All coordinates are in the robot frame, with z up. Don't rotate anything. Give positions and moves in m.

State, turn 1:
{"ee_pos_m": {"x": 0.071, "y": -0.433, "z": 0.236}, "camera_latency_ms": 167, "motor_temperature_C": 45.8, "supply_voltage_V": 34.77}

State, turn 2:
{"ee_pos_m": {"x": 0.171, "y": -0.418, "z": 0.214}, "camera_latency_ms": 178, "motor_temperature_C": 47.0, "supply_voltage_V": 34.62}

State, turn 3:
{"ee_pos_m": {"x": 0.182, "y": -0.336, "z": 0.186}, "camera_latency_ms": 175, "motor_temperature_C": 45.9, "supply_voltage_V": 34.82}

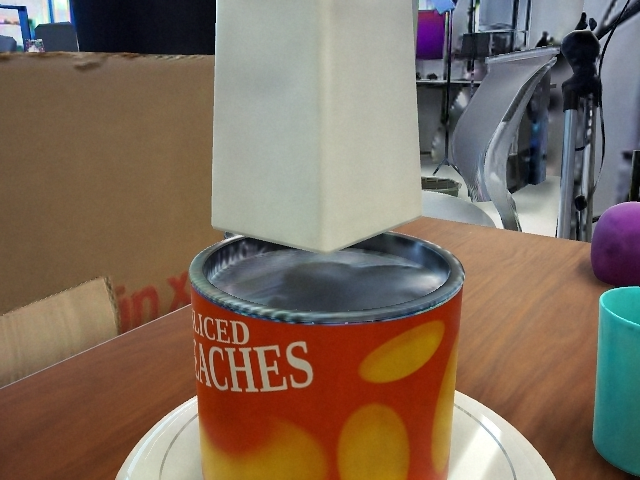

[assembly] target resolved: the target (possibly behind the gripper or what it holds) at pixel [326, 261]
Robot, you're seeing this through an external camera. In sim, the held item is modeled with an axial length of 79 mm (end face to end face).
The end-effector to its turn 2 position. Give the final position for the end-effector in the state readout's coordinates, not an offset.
{"x": 0.171, "y": -0.418, "z": 0.214}
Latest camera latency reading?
175 ms
